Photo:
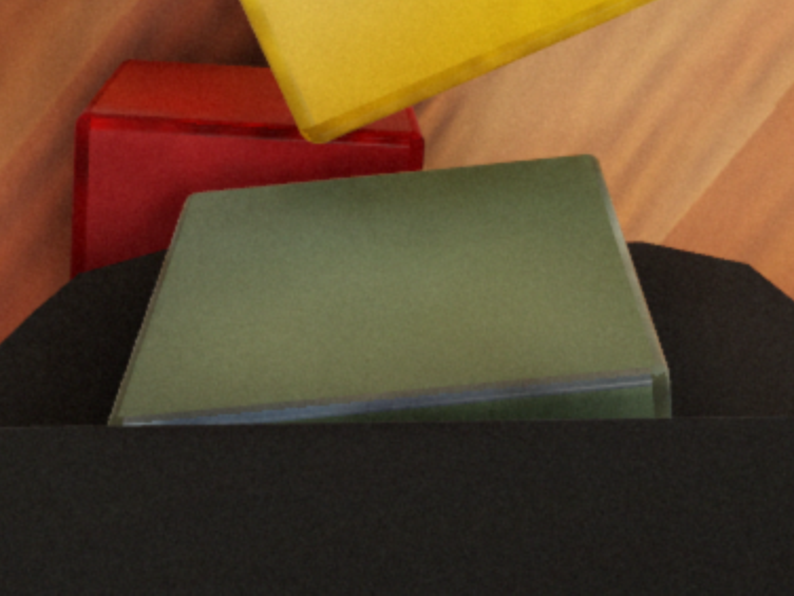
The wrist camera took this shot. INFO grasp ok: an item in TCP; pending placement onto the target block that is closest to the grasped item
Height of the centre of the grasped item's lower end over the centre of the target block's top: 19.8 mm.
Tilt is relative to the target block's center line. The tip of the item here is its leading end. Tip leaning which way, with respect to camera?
Toward the camera.

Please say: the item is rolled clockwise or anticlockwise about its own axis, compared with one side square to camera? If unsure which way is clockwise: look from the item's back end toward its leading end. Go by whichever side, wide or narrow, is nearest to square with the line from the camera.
Anticlockwise

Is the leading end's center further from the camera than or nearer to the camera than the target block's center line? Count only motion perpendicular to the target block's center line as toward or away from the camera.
Nearer

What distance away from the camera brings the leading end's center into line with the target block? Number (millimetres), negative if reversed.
2

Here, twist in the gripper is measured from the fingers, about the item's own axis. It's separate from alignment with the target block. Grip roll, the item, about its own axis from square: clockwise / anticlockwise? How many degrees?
6 degrees anticlockwise

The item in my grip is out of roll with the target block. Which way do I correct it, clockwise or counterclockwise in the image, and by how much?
Clockwise, by 11°.

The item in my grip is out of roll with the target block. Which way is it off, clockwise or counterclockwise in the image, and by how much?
Counterclockwise, by 11°.
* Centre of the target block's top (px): (242, 289)
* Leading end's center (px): (413, 350)
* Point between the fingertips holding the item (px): (414, 365)
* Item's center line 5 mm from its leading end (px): (413, 388)
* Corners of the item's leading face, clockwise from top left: (184, 190), (599, 149), (622, 496), (246, 530)
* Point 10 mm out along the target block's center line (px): (236, 330)
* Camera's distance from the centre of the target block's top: 12.5 cm
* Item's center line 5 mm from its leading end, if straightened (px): (418, 376)
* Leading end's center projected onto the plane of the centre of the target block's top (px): (398, 267)
